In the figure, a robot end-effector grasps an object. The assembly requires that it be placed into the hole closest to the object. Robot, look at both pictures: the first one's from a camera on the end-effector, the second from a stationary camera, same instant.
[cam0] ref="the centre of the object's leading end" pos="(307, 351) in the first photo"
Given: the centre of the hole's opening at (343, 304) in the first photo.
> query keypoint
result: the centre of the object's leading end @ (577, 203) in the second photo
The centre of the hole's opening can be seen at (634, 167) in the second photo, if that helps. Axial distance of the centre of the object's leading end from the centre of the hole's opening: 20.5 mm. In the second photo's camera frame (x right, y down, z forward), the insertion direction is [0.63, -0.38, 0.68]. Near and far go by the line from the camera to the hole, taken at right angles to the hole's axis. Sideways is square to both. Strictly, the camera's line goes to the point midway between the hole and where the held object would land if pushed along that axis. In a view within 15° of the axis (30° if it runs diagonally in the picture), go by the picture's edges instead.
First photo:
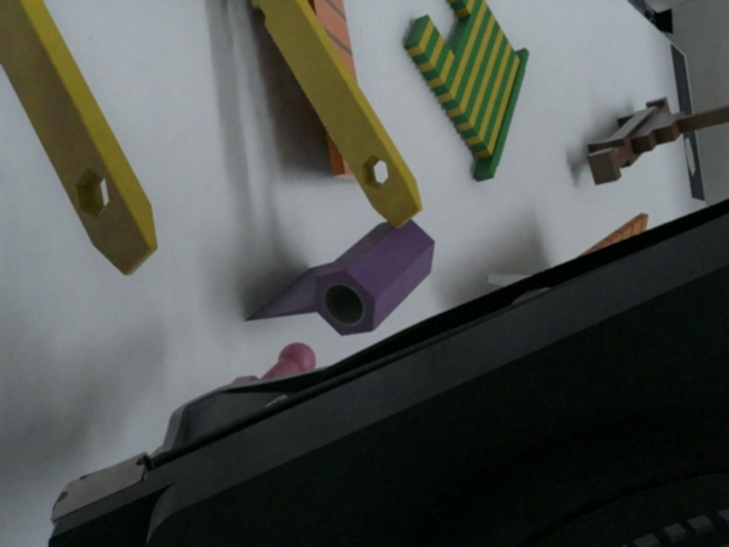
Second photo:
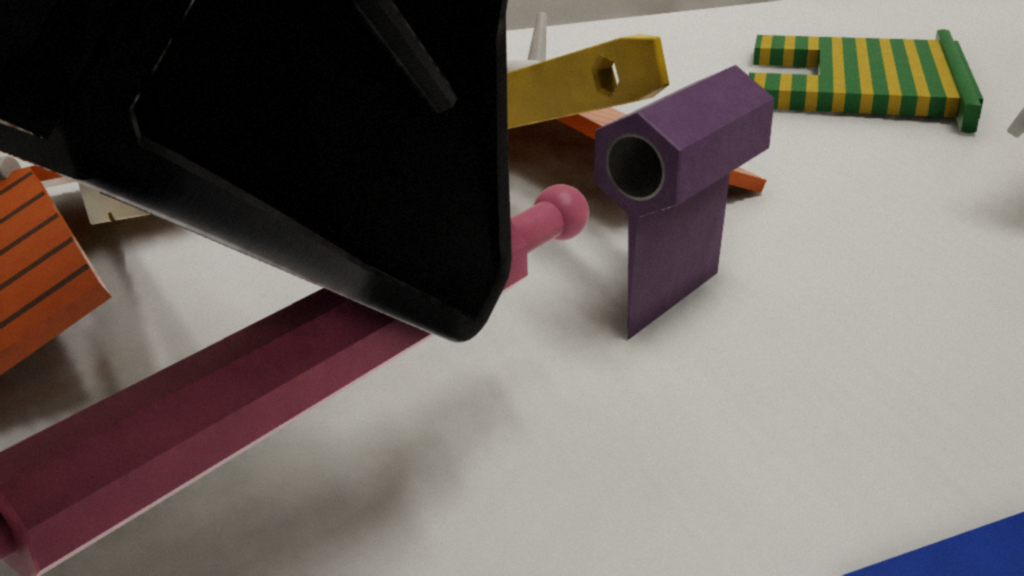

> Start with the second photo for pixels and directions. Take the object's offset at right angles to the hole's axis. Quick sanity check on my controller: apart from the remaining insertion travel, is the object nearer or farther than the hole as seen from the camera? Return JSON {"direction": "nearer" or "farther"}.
{"direction": "nearer"}
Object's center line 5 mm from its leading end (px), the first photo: (295, 362)
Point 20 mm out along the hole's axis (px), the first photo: (302, 343)
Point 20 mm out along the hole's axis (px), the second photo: (568, 203)
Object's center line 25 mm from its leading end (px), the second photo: (477, 259)
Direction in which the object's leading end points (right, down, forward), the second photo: [0.63, -0.38, 0.68]
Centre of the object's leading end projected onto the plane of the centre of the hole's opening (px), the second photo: (645, 165)
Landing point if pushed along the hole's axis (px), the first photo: (349, 311)
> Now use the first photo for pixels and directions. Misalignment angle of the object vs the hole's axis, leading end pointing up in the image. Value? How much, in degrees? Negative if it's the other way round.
0
